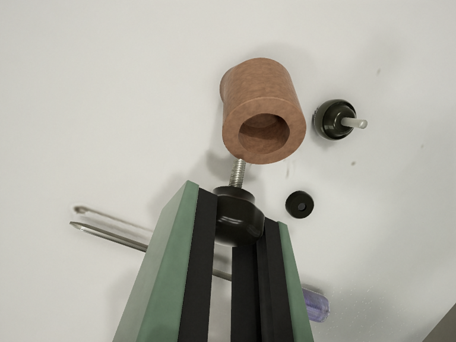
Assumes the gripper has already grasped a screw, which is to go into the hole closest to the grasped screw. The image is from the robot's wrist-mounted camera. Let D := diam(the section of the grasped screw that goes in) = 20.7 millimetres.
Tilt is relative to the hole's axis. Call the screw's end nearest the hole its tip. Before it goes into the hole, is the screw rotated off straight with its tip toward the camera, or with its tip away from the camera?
It's rotated with its tip toward the camera.
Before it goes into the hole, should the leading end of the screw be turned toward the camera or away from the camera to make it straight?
away
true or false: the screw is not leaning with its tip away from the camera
true
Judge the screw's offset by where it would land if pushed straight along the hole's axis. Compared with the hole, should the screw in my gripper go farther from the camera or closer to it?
It should go closer to the camera.
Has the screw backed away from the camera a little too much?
Yes
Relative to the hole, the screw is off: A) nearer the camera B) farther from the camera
B
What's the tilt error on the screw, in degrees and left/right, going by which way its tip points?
11° right
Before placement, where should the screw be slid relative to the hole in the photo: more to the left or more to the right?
It should be slid more to the right.
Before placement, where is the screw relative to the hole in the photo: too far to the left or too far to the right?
It's too far to the left.
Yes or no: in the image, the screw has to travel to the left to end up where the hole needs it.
No
